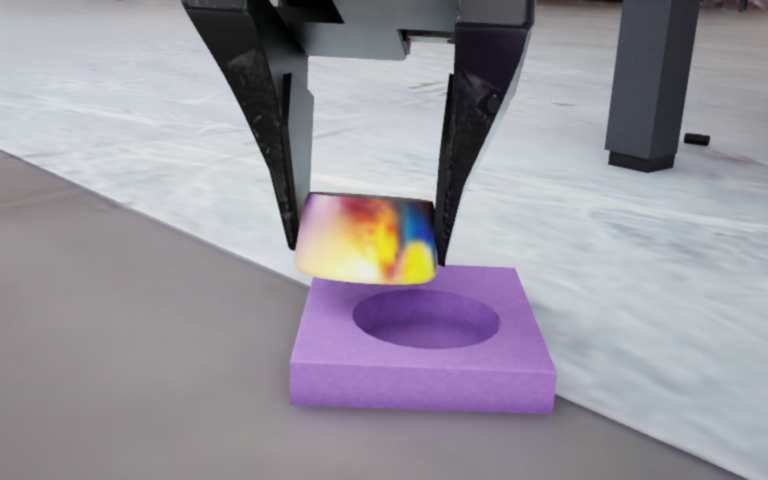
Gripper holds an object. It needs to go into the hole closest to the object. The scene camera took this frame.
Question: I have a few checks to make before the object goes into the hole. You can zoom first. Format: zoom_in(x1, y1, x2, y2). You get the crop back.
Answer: zoom_in(130, 60, 550, 480)
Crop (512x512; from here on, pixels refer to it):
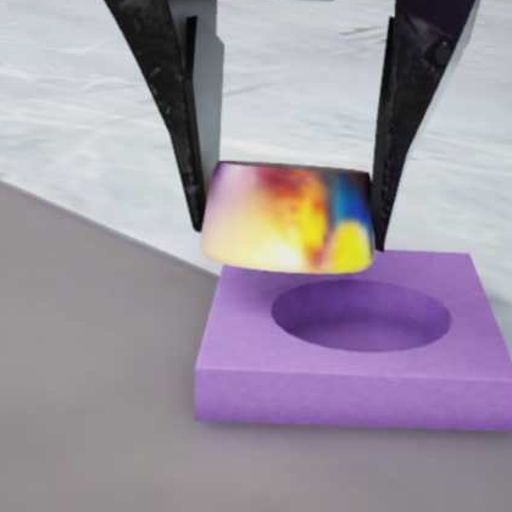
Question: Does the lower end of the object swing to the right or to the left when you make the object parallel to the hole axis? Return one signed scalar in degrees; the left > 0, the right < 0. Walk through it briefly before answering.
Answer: Lower end at (286, 260)
30 mm back along its center line: (293, 166)
If it were straight, that would be at (289, 169)
The difference has a component of 2.5 px to the right
At about 3.2 px/mm, that's 2.5 / 3.2 = 0.8 mm
Its rear end leans asin(0.8 / 30) = 2° that way, so its lower end points to the left
So: -2
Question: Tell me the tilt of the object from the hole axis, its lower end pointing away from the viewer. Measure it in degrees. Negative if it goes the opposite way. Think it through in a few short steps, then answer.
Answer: If it were straight, the object would be seen about 69° from end-on
It's seen about 83° from end-on
Its rear end leans 83 - 69 = 14° away from the viewer, so its lower end points toward the viewer
So: -14
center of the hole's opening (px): (361, 312)
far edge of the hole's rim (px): (359, 279)
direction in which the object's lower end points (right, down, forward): [-0.07, 0.99, 0.09]
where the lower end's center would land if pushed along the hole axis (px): (285, 306)
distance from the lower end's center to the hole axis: 24.6 mm
